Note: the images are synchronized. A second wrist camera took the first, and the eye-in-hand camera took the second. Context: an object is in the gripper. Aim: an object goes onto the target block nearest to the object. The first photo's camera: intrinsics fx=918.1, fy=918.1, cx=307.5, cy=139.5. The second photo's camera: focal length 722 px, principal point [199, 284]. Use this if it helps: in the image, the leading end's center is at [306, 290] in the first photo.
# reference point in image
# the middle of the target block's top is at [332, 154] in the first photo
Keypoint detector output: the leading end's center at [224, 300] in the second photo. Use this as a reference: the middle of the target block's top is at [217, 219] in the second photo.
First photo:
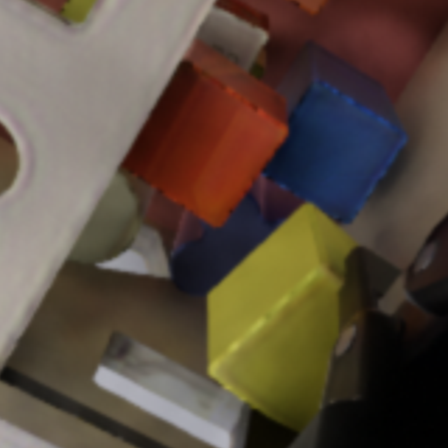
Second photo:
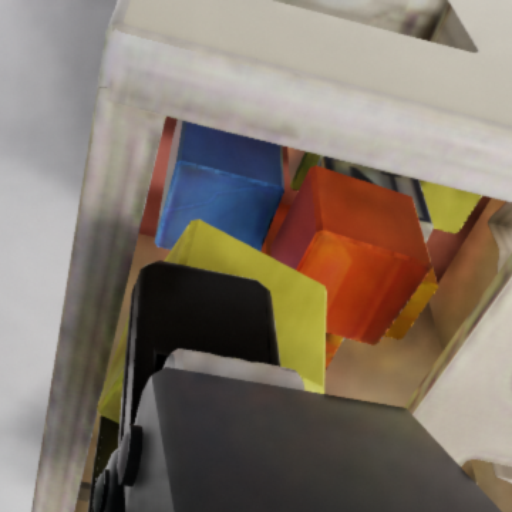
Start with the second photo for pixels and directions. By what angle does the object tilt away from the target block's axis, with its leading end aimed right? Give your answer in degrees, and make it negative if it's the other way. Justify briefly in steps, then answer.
Leading end at [224, 300]
10 mm back along its center line: [218, 334]
If it were straight, that would be at [222, 335]
The difference has a component of 5.0 px left
At about 5.22 px/mm, that's 5.0 / 5.22 = 1.0 mm
Its tail end leans asin(1.0 / 10) = 6° that way, so its leading end points right
Answer: +6
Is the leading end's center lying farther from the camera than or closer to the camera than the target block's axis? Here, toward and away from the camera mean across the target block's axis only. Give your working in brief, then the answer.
The second photo: leading end at [224, 300], target block at [217, 219]
The first photo: leading end at [306, 290], target block at [332, 154]
Let g be the gap along the axis, d the offset away from the second photo's camera, and s the offset to the right in the second photo
s ≈ 2.9 mm
In the second photo it looks 16.1 mm out along the axis: 0.59 g + 0.81 d - 0.01 s = 16.1
In the first photo it looks 27.1 mm out along the axis: 0.3 g - 0.83 d - 0.47 s = 27.1
Solving: g = 49.7 mm, d = -16.3 mm
Answer: closer
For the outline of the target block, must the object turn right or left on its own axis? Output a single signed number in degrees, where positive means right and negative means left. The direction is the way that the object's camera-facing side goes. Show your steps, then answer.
Across its leading end, its midline runs from [159, 266] to [287, 333]
Matched to the target block, that would run from [153, 278] to [295, 322]
So it's rolled about 13° right
Answer: -13
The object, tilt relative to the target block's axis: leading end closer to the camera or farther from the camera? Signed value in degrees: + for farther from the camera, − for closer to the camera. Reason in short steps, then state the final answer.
If it were straight, the object would be seen about 43° from end-on
It's seen about 41° from end-on
Its tail end leans 43 - 41 = 2° closer to the camera, so its leading end points farther from the camera
Answer: +2
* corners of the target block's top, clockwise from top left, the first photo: [315, 76], [412, 136], [349, 227], [253, 171]
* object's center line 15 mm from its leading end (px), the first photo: [315, 329]
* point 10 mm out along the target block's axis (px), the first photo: [334, 166]
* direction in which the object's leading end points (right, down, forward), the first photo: [-0.11, -0.34, 0.93]
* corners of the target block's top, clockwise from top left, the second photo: [176, 160], [287, 189], [252, 272], [151, 247]
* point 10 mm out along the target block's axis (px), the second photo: [215, 242]
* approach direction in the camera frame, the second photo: [0.06, -0.66, 0.75]
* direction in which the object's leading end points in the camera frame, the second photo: [0.15, -0.62, 0.77]
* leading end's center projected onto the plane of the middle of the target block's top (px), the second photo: [231, 168]
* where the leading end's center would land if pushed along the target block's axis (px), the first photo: [301, 207]
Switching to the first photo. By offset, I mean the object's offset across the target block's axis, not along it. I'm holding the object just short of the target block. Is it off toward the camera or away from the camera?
It's off away from the camera.
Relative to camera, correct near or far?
Near
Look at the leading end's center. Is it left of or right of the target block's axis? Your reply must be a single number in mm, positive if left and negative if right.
+9.7
